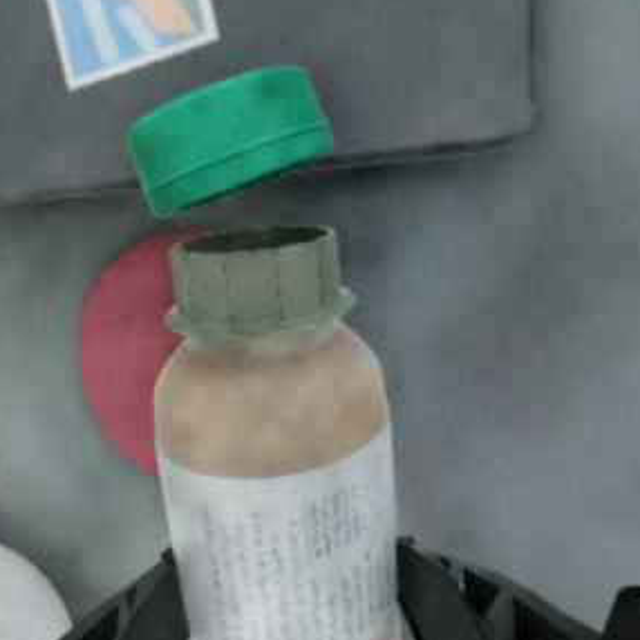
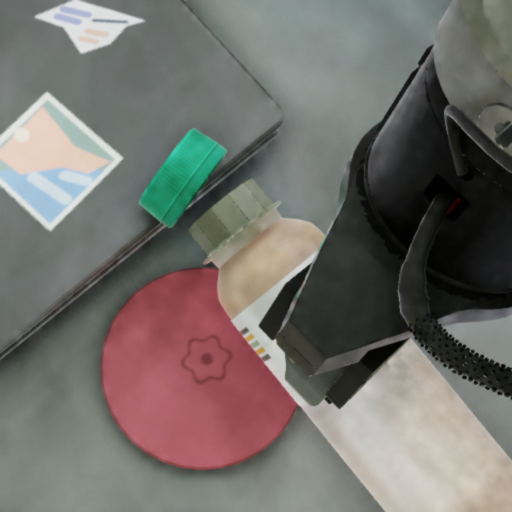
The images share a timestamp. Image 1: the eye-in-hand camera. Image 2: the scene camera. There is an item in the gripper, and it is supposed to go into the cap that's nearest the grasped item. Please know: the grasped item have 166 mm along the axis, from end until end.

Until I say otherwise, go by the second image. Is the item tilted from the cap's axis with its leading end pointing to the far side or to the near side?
far side
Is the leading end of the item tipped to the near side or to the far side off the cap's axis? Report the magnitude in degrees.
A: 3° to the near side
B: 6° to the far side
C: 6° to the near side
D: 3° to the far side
B
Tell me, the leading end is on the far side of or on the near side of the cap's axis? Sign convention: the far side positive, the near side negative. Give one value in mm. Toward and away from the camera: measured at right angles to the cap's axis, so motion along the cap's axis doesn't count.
-5
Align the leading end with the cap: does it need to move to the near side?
no
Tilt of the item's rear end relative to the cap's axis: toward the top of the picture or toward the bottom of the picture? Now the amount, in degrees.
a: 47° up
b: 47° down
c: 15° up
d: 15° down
d
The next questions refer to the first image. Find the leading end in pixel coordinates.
[253, 238]
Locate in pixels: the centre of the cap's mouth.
[246, 184]
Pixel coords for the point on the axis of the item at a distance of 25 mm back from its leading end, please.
[266, 350]
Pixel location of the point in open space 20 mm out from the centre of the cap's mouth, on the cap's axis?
[280, 272]
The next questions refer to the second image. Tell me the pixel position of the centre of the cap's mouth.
[199, 189]
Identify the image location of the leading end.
[220, 205]
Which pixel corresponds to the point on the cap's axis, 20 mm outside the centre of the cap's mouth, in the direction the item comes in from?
[237, 218]
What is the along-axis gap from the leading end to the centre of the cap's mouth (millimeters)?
11
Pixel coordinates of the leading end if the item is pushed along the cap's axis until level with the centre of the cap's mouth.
[199, 189]
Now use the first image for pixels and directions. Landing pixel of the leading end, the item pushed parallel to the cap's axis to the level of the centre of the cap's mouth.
[234, 189]
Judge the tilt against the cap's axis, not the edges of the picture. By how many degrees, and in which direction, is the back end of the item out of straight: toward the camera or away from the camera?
4°, away from the camera
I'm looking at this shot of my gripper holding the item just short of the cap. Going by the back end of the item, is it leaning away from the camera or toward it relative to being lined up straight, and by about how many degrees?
Away from the camera, 4°
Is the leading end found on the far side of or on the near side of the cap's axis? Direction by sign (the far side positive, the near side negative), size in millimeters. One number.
-4
